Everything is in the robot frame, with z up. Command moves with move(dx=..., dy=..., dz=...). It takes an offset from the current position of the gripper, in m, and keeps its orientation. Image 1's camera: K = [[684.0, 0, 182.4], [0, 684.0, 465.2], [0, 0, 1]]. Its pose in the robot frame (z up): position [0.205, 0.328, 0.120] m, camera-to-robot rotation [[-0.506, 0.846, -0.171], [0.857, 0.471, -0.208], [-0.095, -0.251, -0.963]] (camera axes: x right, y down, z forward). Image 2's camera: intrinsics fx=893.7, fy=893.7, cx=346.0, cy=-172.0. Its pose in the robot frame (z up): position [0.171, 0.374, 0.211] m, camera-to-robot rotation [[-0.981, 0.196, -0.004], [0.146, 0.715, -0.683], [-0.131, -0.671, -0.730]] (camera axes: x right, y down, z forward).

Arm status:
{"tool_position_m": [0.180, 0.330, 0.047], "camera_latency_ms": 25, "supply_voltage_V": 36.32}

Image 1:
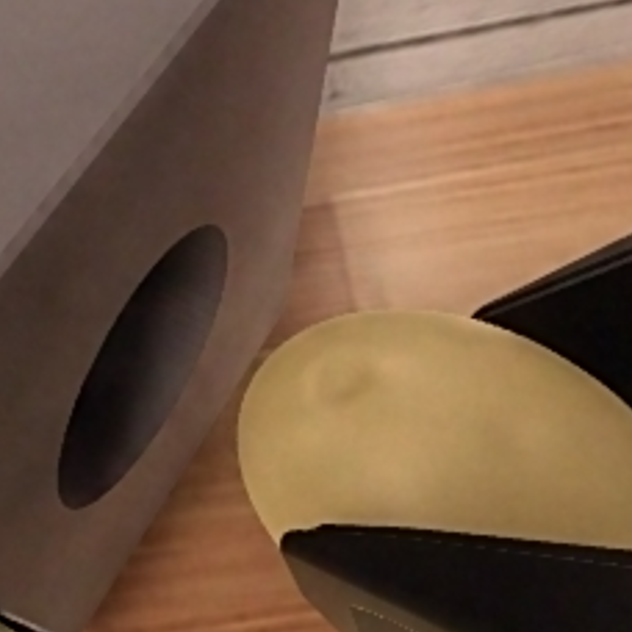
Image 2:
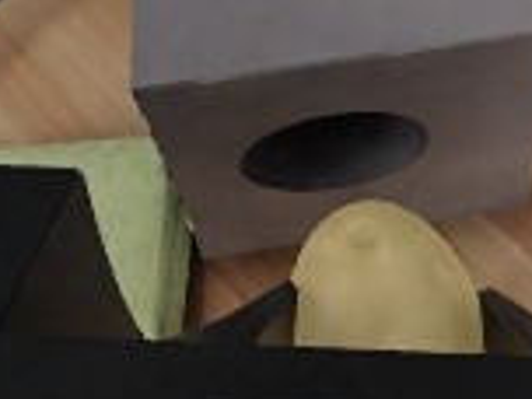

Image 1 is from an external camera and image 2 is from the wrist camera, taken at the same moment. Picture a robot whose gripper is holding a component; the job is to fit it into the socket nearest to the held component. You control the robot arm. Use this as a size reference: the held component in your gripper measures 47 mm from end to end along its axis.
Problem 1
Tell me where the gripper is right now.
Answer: [0.180, 0.330, 0.047]
